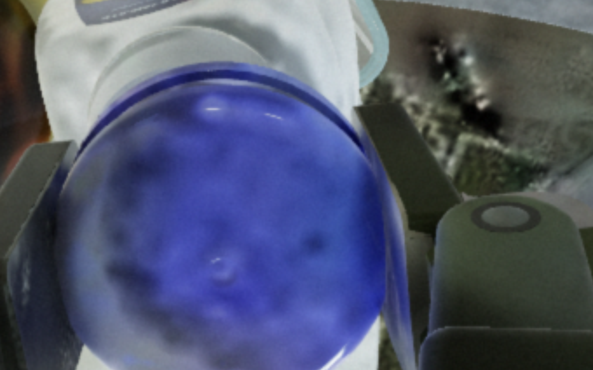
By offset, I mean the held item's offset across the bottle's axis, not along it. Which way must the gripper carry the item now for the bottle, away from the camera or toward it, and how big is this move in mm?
Away from the camera, 2 mm.
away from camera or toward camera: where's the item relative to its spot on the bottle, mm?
toward camera, 2 mm
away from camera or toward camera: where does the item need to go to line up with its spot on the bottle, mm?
away from camera, 2 mm
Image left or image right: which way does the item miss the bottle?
Image right
